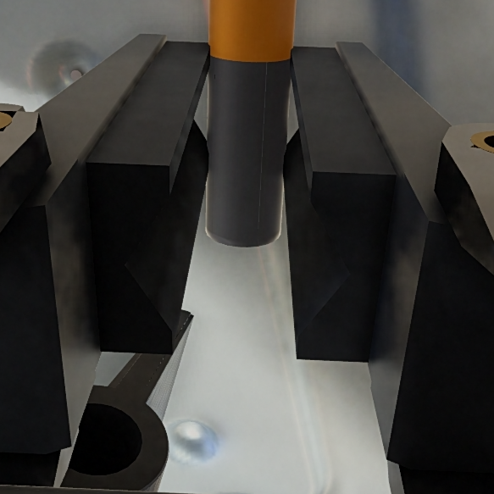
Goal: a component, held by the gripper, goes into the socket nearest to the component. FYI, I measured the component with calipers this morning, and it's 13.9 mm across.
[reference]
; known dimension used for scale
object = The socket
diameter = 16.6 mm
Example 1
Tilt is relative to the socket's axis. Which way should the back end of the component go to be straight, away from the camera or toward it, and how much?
Toward the camera, 3 degrees.

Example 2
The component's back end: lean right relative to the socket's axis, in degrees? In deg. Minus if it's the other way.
-14

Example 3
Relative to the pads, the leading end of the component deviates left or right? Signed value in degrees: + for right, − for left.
0

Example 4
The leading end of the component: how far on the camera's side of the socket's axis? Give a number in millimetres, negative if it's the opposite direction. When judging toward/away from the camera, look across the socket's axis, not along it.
-21

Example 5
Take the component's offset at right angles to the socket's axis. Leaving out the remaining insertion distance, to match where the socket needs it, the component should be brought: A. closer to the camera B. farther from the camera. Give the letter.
A

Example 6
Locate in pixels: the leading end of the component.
[242, 234]

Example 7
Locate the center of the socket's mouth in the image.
[96, 437]

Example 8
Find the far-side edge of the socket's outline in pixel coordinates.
[108, 405]

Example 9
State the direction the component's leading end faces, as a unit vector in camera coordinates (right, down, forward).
[-0.04, 0.91, 0.41]

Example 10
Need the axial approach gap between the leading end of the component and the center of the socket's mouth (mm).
37 mm

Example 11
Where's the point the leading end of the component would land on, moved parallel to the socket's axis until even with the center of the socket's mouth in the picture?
[196, 382]
